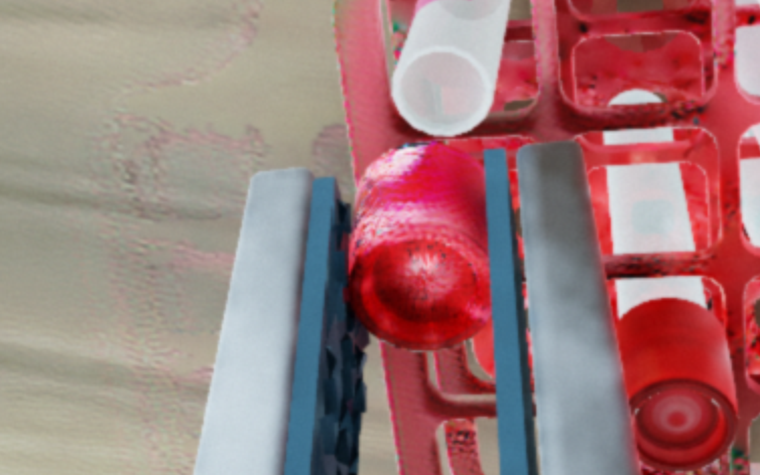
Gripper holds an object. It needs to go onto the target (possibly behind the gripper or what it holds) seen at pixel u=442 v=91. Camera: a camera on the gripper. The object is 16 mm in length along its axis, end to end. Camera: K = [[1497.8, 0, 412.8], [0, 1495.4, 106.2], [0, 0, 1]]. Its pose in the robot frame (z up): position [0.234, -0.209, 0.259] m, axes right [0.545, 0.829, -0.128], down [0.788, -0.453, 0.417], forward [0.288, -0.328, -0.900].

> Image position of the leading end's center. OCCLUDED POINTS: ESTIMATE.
x=427, y=204
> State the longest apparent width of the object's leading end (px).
144 px
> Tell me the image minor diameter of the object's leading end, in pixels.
125 px
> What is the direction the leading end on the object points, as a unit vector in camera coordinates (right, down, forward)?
[0.03, -0.43, 0.90]
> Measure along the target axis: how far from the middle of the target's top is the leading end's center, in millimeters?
18.3 mm
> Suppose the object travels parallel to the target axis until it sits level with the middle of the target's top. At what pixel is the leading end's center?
x=446, y=126
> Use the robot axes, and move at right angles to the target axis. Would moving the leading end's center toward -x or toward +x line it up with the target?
-x
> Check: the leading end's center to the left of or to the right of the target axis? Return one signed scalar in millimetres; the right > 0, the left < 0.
+1.5
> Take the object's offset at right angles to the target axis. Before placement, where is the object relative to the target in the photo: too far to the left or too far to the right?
It's too far to the right.
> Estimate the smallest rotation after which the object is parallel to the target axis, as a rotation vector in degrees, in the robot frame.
[4, -3, 0]
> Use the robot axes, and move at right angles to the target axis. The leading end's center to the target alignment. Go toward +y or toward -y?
+y
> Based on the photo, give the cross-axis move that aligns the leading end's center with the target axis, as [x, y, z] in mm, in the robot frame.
[-3.9, 1.9, 0.0]
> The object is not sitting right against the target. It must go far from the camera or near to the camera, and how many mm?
Near to the camera, by 4.0 mm.
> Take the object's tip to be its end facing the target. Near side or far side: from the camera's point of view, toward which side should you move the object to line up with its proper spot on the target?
Near side
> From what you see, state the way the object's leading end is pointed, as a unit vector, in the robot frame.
[-0.06, -0.08, -1.00]
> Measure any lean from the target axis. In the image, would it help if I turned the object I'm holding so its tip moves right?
Yes
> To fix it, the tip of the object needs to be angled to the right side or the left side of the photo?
It needs to be angled to the right side.
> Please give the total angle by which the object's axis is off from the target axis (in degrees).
6°
